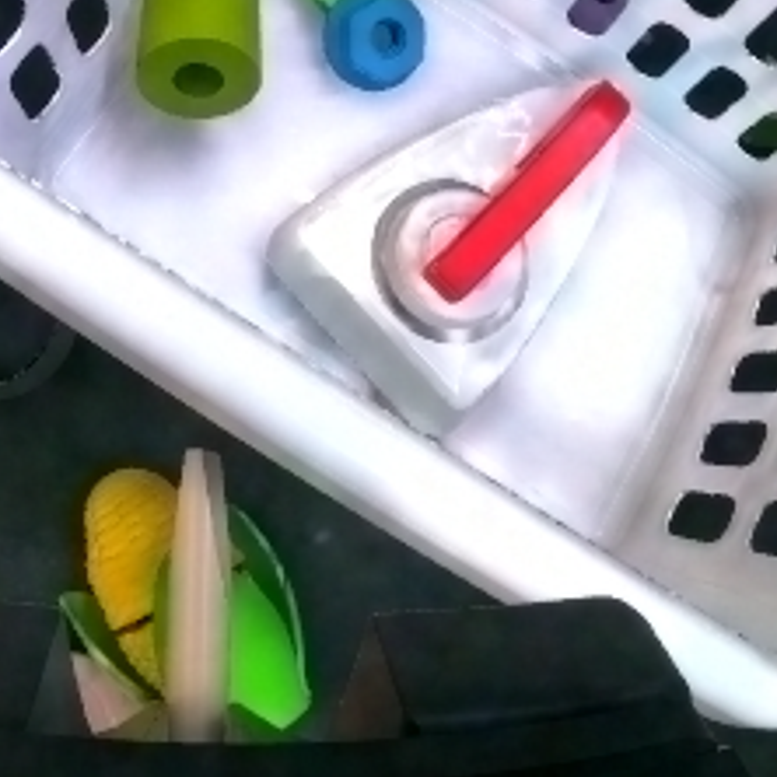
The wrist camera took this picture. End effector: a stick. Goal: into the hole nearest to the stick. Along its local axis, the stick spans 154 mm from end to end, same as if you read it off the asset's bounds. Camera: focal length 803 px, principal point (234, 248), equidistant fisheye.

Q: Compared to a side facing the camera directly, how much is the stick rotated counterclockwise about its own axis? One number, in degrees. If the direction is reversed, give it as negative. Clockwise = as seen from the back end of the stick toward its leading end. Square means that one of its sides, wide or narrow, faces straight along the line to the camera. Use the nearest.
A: 18
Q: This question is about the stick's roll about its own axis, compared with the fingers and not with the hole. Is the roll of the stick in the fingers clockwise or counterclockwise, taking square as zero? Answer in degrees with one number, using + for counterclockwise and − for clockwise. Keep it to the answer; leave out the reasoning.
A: 18
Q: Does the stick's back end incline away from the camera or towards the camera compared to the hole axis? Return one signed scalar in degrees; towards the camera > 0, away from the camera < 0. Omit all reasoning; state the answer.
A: -11
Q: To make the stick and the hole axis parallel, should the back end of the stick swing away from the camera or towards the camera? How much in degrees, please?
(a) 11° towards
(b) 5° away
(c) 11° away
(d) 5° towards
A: a
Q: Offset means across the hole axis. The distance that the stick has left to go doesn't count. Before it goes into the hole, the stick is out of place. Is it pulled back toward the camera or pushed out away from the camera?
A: Pulled back
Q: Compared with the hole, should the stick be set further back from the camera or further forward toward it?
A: Further back
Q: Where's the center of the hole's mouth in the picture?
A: (198, 80)
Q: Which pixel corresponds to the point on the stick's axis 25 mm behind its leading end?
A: (200, 576)
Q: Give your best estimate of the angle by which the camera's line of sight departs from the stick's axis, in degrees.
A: 86
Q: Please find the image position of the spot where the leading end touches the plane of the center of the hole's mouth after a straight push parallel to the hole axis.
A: (210, 74)
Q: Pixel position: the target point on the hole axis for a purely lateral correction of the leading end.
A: (187, 453)
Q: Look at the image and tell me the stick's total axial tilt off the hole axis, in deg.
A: 11
